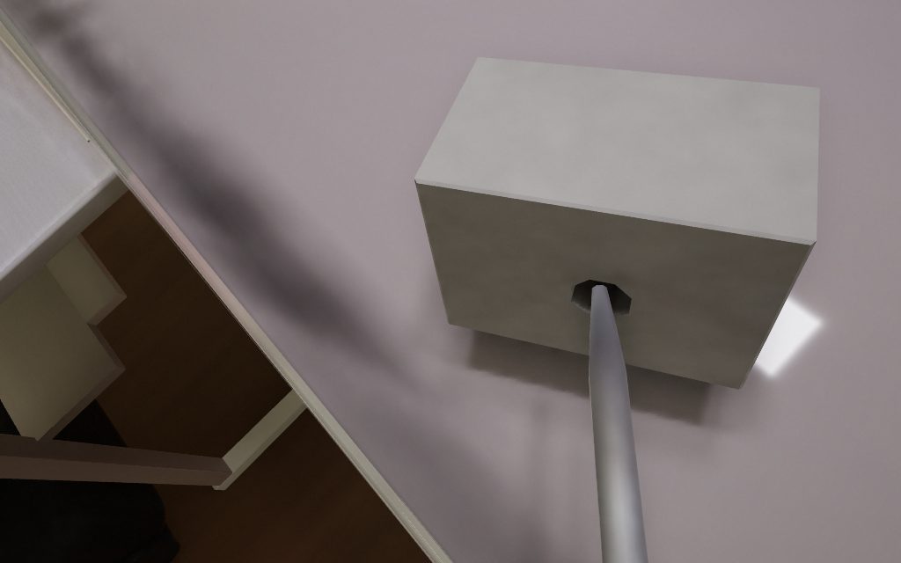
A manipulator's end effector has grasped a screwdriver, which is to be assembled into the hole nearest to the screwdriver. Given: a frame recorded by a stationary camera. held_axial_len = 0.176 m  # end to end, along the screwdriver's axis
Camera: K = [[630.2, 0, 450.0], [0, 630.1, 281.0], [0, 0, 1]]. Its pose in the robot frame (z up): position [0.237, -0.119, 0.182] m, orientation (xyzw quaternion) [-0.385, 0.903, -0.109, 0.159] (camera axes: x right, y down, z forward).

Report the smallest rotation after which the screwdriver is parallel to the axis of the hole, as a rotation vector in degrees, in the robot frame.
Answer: [-2, 5, -15]
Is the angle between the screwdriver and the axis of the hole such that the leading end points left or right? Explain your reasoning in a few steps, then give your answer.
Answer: Leading end at [599, 287]
30 mm back along its center line: [613, 444]
If it were straight, that would be at [560, 435]
The difference has a component of 53.9 px right
At about 6.62 px/mm, that's 53.9 / 6.62 = 8.1 mm
Its rear end leans asin(8.1 / 30) = 16° that way, so its leading end points left
Answer: Left
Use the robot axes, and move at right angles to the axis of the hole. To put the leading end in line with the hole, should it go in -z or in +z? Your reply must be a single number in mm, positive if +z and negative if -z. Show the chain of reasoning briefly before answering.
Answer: Move right ≈ 0.8 mm, along [-0.86, -0.51, -0.06]
Move away from the camera ≈ 9.4 mm, along [-0.12, 0.30, -0.95]
z: 0.8 × -0.06 + 9.4 × -0.95 = -9.0 mm
Answer: -9.0
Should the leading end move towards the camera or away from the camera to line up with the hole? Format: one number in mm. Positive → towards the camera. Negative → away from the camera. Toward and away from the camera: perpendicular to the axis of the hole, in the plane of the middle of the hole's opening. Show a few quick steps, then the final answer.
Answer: Leading end at [599, 287], hole at [600, 300]
Gap along the axis ≈ 4.0 mm
Pushed straight in, it lands at [603, 271]
Its miss has a component of 29.0 px towards the camera
Scale that way ≈ 3.1 px/mm
Offset = 29.0 / 3.1 = 9.4 mm
Answer: -9.4
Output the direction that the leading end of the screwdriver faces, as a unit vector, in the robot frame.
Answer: [0.71, -0.64, -0.30]
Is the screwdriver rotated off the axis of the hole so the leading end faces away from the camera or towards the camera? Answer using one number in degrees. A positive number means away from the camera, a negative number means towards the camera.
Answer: 0
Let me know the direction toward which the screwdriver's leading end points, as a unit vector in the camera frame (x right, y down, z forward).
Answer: [0.06, -0.81, 0.59]
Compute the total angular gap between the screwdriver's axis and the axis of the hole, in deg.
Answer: 16 degrees
